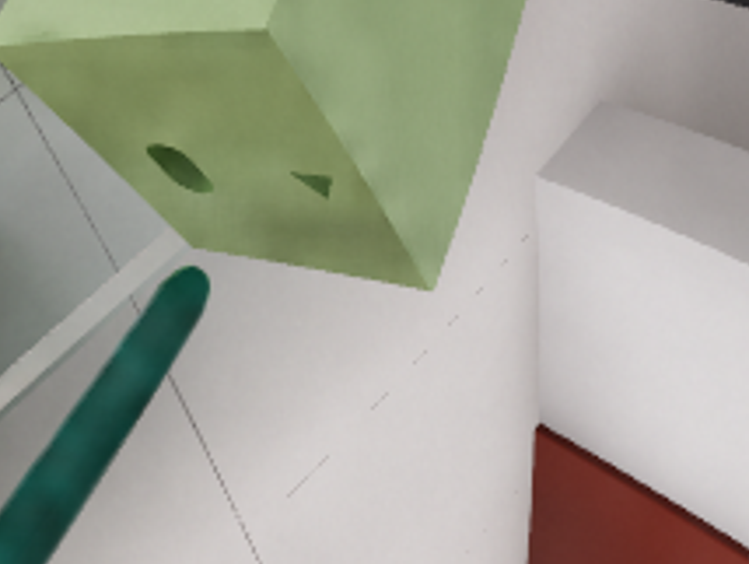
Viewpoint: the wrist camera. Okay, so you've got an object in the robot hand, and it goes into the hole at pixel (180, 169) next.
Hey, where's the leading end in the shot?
(199, 272)
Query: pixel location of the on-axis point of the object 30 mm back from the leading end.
(15, 550)
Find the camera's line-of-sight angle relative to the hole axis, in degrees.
67°
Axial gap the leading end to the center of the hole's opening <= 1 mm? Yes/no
No
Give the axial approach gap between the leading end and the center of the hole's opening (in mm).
7.1 mm
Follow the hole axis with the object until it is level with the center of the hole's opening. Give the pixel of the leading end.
(229, 208)
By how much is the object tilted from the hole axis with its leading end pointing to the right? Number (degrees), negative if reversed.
+8
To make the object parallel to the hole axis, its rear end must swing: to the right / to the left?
Right
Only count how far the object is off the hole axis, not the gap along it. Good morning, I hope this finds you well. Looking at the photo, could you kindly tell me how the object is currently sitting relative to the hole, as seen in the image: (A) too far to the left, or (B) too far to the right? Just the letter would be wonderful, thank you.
B
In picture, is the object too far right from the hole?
Yes
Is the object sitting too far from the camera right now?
Yes
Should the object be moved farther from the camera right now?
No
